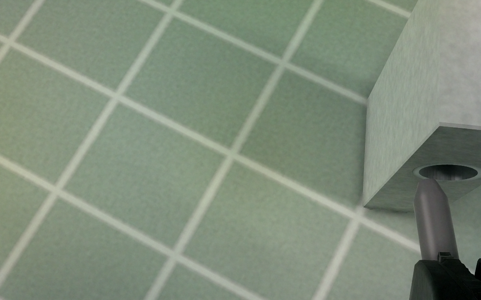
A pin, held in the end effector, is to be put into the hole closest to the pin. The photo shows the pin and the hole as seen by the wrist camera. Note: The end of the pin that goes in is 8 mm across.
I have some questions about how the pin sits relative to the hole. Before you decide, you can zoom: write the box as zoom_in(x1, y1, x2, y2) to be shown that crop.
zoom_in(311, 130, 481, 300)
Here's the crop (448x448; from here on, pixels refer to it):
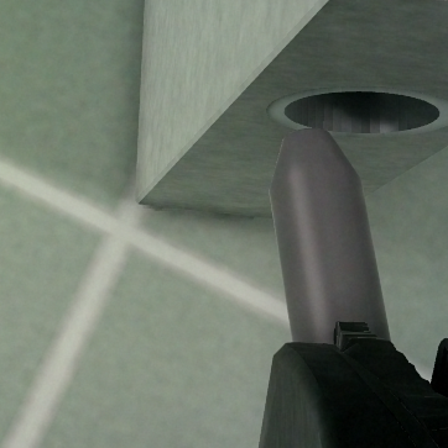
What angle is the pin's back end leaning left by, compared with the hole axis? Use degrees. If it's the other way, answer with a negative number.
-9.2
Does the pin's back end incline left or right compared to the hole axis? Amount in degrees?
Right, 9.2°
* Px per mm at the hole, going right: 11.3
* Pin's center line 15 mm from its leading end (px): [333, 294]
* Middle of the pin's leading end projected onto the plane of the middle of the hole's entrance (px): [306, 96]
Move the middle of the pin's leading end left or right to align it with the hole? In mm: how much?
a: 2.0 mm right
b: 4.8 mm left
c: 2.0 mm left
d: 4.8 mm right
d
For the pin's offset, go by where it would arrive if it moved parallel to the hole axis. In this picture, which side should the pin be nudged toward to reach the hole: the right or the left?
It should be nudged toward the right.
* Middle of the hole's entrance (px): [360, 113]
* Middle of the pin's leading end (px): [306, 134]
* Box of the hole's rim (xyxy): [284, 91, 439, 133]
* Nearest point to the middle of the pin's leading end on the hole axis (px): [360, 150]
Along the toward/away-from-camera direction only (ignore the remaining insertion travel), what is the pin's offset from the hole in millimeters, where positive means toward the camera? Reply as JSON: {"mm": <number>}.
{"mm": 5.0}
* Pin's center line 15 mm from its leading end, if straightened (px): [304, 297]
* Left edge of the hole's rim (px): [283, 111]
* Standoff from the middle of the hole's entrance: 3.7 mm
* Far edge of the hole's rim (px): [359, 133]
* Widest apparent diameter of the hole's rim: 156 px
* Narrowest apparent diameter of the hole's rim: 42 px
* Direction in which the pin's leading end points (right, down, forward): [-0.01, -0.90, 0.43]
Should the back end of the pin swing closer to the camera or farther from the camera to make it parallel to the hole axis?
Farther
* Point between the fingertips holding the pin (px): [364, 433]
